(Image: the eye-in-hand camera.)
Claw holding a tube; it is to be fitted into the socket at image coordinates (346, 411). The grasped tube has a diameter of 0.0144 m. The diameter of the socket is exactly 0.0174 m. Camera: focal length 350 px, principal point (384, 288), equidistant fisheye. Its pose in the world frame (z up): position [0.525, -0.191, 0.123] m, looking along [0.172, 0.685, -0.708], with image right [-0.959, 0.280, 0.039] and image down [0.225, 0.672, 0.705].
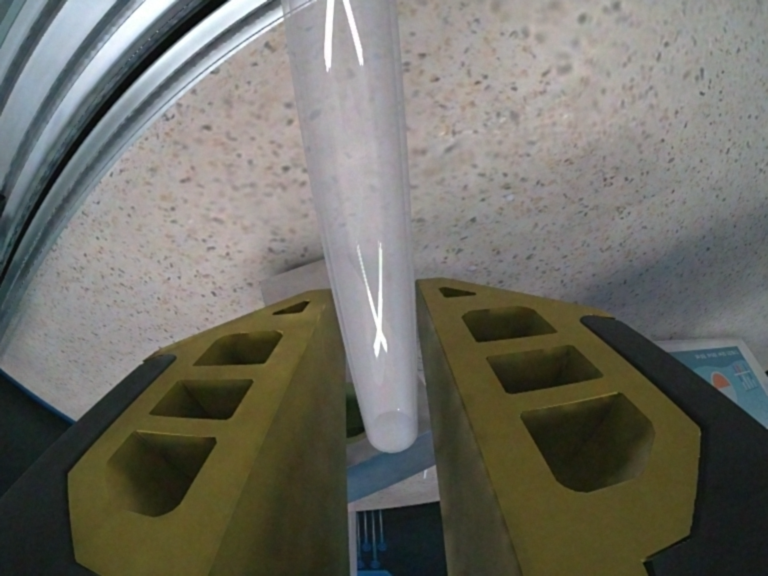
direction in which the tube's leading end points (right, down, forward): [0.08, 0.79, 0.61]
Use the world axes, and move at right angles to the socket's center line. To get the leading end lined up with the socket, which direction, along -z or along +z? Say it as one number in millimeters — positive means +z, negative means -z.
-9
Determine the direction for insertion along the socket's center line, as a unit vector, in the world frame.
[0.23, 0.97, 0.00]
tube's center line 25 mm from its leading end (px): (385, 376)
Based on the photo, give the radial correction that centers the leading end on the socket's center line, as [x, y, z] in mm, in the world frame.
[13.4, -3.1, -8.9]
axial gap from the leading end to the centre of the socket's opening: 5 mm
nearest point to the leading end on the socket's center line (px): (343, 404)
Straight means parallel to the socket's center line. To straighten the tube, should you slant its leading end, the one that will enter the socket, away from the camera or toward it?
away
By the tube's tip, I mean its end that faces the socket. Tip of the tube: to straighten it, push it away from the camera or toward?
Away
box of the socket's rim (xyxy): [318, 387, 374, 438]
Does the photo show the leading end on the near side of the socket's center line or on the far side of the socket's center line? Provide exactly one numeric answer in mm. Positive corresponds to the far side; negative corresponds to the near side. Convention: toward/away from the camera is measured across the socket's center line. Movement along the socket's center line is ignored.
-11
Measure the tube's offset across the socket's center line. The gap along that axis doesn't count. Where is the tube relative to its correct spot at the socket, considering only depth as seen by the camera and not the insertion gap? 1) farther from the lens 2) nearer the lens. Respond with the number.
2
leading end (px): (392, 430)
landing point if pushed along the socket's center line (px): (392, 436)
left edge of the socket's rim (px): (318, 417)
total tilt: 8°
